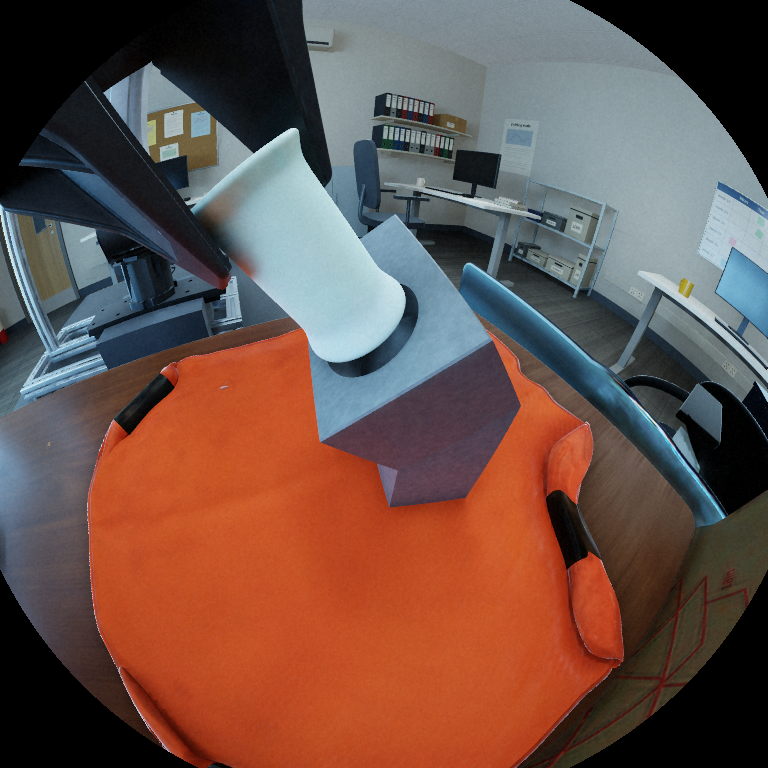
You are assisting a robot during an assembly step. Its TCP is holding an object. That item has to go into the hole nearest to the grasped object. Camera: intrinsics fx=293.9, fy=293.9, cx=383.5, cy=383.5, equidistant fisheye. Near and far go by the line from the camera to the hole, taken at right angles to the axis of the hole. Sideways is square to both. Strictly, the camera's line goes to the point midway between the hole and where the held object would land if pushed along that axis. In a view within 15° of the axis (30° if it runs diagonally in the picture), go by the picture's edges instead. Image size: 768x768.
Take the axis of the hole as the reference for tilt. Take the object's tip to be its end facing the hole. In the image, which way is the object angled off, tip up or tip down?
Tip down
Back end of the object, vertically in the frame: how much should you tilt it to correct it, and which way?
6.3°, down
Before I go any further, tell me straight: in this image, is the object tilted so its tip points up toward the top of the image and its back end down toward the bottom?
No
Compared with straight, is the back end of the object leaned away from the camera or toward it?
Toward the camera
